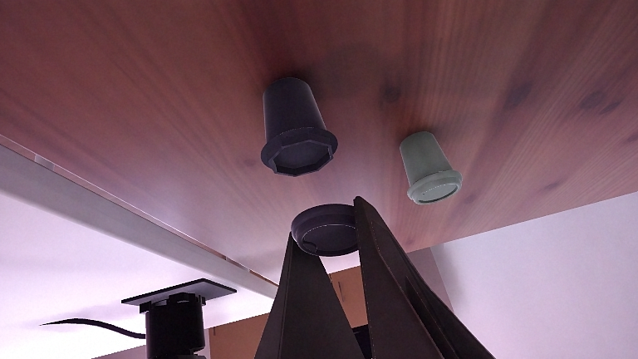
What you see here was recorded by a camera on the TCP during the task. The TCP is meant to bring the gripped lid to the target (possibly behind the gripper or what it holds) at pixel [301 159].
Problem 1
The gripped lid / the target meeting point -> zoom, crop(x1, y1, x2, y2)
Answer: crop(230, 130, 410, 310)
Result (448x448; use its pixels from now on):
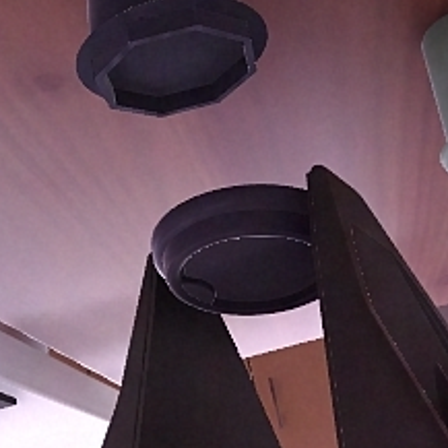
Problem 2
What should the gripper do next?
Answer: Tilt the gripped lid's tail end 9° right and 12° to the far side, pivoting on its leading end. Shift the gripped lid 6.2 mm left and 12.4 mm to the near side. Then guide it straight on.
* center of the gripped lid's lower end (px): (252, 240)
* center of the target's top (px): (177, 75)
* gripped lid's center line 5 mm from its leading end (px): (253, 265)
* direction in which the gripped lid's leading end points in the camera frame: [-0.04, -0.78, 0.62]
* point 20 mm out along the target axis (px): (199, 173)
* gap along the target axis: 29.5 mm
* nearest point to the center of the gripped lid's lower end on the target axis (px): (211, 225)
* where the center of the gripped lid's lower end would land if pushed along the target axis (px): (217, 99)
